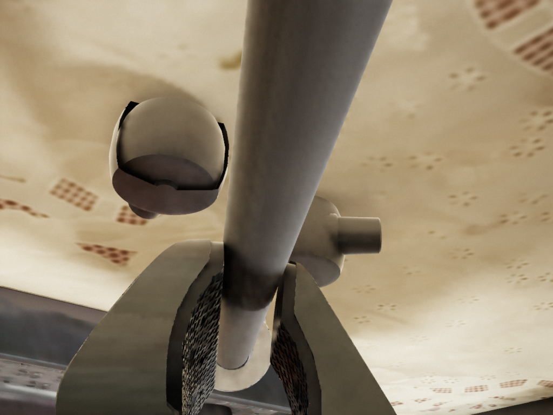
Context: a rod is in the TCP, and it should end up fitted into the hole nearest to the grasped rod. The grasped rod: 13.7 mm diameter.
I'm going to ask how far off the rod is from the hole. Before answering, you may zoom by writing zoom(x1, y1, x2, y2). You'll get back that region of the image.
zoom(180, 300, 290, 410)
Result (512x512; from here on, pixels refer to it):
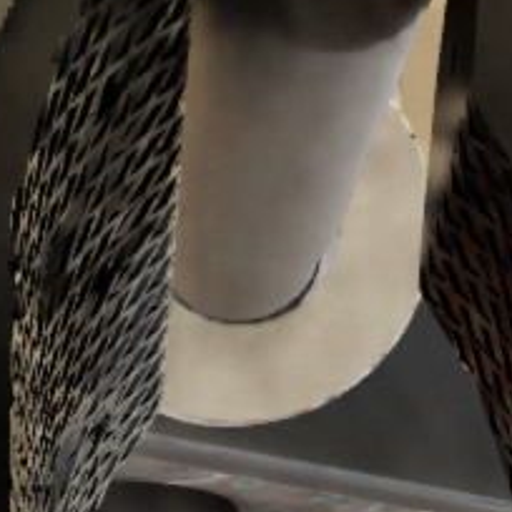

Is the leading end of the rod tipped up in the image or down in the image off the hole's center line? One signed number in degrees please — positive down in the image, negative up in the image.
+7.1

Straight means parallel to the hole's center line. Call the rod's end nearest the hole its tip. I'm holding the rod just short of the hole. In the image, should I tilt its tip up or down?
Up

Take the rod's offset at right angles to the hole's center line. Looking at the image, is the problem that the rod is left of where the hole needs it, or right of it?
It's left of it.

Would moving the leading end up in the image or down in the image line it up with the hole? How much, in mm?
Up, 2.5 mm

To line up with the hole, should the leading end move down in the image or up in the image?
Up

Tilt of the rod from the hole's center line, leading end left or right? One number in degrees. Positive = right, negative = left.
-1.0

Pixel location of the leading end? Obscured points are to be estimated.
(238, 237)

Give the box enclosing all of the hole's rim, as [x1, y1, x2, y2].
[141, 120, 340, 324]

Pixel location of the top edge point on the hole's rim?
(243, 120)

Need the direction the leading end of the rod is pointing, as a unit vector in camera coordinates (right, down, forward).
[-0.11, 0.40, 0.91]

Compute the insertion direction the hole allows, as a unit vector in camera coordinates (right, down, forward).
[-0.10, 0.28, 0.96]

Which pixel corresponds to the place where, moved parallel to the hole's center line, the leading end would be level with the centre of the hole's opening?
(232, 252)
